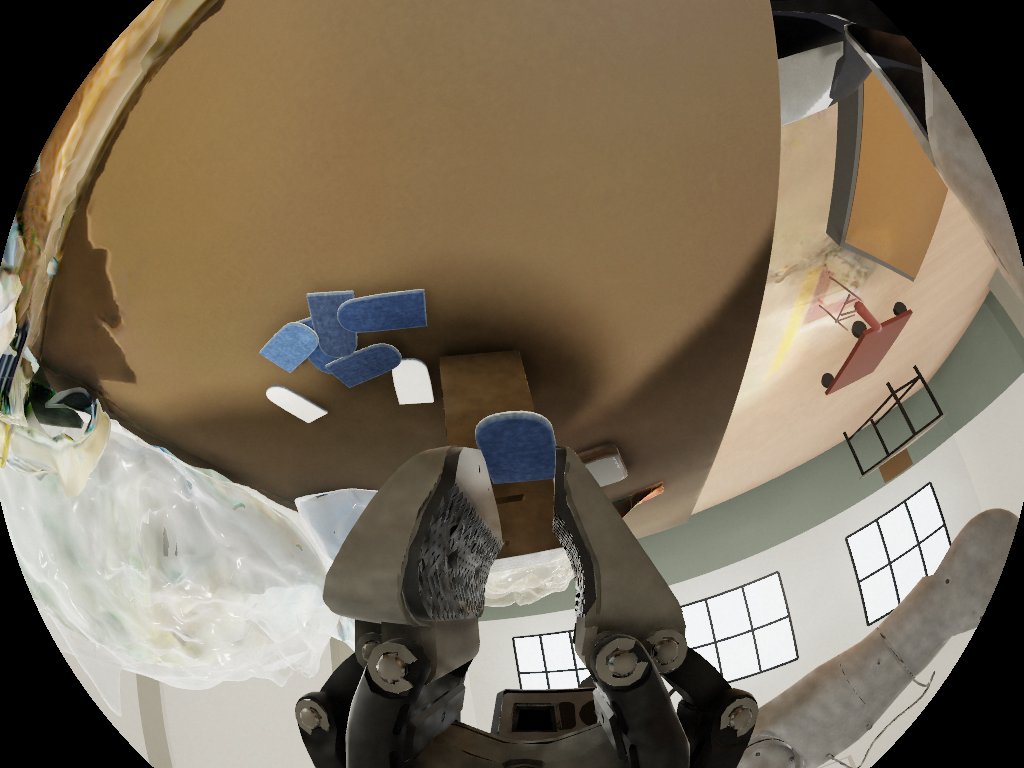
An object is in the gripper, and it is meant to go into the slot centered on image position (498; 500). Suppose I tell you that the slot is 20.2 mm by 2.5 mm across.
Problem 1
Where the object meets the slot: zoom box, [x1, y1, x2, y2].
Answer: [450, 360, 620, 530]
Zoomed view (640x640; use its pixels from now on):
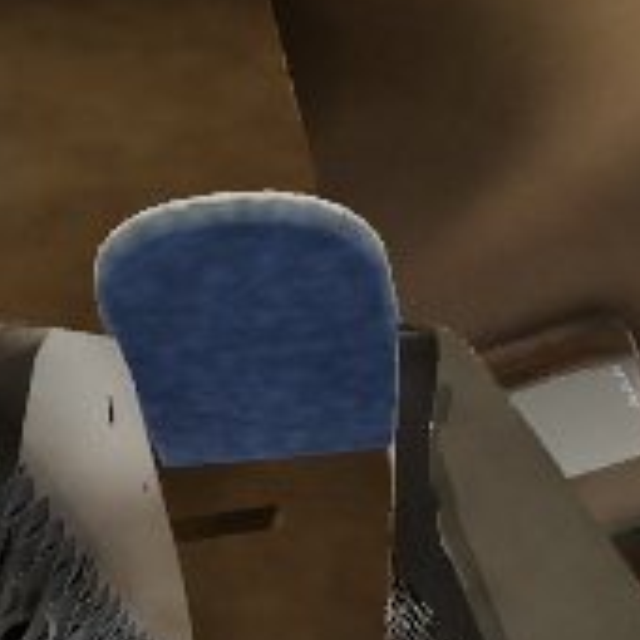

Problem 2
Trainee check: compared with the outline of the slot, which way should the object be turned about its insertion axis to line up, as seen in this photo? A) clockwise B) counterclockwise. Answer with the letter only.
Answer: B

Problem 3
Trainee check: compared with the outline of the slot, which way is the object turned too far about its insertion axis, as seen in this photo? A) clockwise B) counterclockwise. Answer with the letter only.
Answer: A

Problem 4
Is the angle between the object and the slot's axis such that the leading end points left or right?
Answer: Right

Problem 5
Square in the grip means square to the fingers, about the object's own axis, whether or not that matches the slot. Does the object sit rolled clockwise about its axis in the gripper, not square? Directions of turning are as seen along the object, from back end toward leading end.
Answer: No

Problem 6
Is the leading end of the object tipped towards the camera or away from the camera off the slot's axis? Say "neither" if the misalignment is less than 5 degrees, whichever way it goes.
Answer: neither

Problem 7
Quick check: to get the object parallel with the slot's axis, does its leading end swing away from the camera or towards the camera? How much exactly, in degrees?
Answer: Towards, 3 degrees

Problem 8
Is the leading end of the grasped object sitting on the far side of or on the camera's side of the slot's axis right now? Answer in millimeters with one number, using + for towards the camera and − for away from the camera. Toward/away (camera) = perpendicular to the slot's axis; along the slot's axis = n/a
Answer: 0.9

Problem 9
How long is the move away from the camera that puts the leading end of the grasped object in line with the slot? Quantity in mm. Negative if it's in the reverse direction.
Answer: 0.9

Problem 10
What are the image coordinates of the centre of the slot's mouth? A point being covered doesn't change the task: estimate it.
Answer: (182, 530)

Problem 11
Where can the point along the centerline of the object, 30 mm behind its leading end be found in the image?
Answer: (237, 265)

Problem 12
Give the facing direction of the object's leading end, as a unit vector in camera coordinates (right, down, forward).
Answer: [0.13, 0.59, 0.80]

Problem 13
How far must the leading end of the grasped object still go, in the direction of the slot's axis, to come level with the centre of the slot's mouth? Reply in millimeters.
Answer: 29.7 mm

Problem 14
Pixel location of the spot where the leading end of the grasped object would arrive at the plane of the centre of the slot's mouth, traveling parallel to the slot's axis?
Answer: (247, 556)

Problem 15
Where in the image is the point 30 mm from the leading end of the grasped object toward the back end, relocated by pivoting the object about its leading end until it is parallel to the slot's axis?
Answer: (349, 263)
